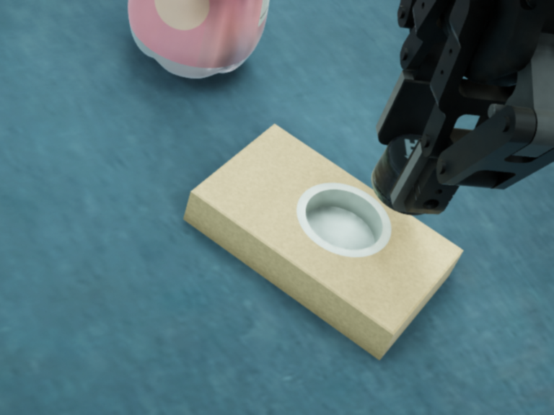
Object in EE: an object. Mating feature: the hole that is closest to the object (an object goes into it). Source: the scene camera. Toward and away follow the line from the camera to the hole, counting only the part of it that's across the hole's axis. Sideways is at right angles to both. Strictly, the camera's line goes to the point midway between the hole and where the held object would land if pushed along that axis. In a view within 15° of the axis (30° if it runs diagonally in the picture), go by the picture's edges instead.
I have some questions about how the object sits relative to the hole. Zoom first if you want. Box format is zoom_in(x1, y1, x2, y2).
zoom_in(220, 100, 520, 400)
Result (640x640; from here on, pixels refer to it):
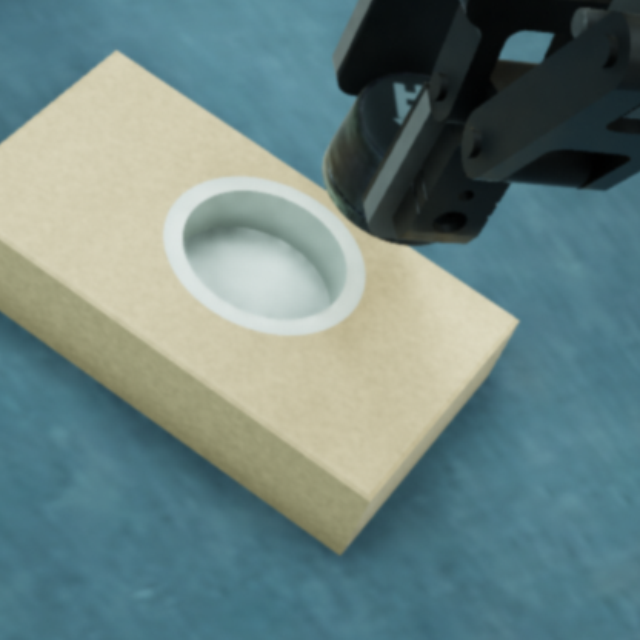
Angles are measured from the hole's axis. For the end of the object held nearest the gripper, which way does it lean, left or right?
right
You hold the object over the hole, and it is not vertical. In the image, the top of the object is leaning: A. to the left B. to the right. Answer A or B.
B
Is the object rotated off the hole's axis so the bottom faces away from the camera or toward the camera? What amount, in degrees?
away, 4°
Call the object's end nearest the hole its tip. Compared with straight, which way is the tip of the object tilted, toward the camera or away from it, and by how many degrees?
Away from the camera, 4°
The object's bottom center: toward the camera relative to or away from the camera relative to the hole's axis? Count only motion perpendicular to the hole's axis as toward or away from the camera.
away
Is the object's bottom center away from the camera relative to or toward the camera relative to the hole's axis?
away
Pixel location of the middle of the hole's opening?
(265, 253)
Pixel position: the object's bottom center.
(394, 186)
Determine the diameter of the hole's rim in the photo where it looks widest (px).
171 px
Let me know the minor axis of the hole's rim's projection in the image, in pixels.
119 px
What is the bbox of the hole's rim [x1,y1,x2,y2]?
[182, 190, 346, 319]
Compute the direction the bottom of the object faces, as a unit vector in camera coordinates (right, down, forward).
[-0.25, 0.60, 0.76]
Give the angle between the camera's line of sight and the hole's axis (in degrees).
46°
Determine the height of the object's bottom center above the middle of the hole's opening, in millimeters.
22.8 mm
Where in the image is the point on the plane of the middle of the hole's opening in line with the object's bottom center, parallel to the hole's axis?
(358, 260)
